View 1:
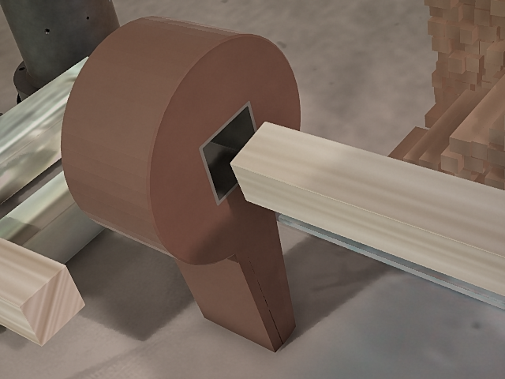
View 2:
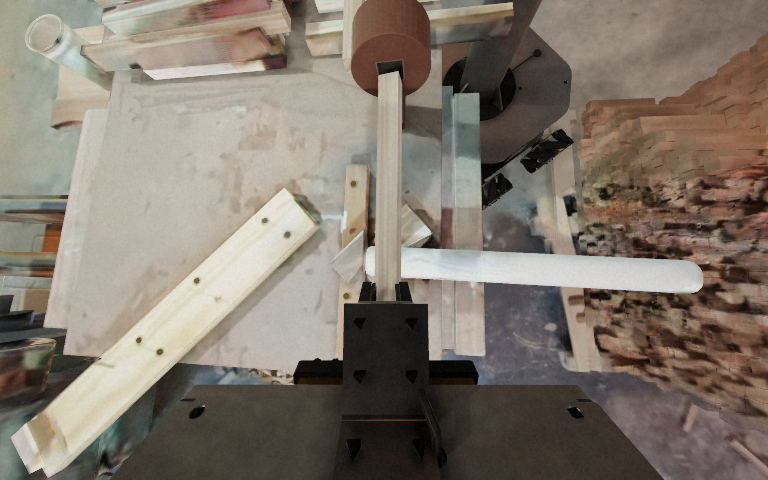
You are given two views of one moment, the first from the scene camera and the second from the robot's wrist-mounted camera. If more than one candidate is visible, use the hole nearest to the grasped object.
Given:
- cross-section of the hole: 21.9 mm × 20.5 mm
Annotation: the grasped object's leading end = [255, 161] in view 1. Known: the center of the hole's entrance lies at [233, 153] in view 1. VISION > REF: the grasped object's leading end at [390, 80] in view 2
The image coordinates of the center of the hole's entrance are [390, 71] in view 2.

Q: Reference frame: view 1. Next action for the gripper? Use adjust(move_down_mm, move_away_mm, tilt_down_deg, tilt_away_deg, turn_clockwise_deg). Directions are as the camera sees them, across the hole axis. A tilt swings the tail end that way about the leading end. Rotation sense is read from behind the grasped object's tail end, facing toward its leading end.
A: adjust(-0.2, -0.3, 0, 0, 7)
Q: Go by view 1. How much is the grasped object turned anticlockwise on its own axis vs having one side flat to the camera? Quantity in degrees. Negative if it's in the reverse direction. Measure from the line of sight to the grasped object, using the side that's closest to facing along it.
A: -34
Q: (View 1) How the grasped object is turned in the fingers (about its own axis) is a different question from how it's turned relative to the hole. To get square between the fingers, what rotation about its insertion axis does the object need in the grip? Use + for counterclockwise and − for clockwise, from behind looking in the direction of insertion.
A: -15°
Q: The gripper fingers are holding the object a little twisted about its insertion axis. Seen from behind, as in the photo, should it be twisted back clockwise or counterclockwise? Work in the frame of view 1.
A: Clockwise
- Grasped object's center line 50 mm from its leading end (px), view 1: [406, 211]
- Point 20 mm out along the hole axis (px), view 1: [287, 170]
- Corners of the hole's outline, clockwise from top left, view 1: [202, 148], [247, 105], [261, 157], [219, 201]
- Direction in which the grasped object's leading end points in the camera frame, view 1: [-0.78, -0.28, 0.56]
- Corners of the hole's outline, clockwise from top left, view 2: [376, 63], [402, 60], [403, 78], [380, 81]
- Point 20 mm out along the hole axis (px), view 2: [390, 91]
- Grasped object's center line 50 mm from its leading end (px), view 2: [390, 132]
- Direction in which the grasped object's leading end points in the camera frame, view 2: [0.02, -0.99, 0.12]
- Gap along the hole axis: 8.3 mm
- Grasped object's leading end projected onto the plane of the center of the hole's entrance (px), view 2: [390, 71]
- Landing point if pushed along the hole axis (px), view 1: [233, 154]
